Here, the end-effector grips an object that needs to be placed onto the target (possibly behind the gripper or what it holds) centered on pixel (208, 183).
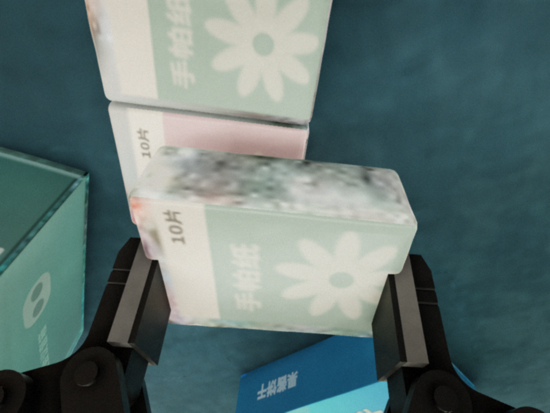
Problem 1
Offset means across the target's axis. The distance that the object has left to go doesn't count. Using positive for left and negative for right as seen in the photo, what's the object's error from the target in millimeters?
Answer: -27 mm

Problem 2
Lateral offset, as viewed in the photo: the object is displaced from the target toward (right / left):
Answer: Right

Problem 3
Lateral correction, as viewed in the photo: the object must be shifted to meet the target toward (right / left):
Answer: Left

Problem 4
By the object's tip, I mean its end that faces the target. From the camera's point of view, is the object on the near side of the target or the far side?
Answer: The near side.

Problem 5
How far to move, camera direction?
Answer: 7 mm away from the camera.

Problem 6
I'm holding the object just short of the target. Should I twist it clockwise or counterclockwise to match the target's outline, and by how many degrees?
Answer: Clockwise, 4 degrees.
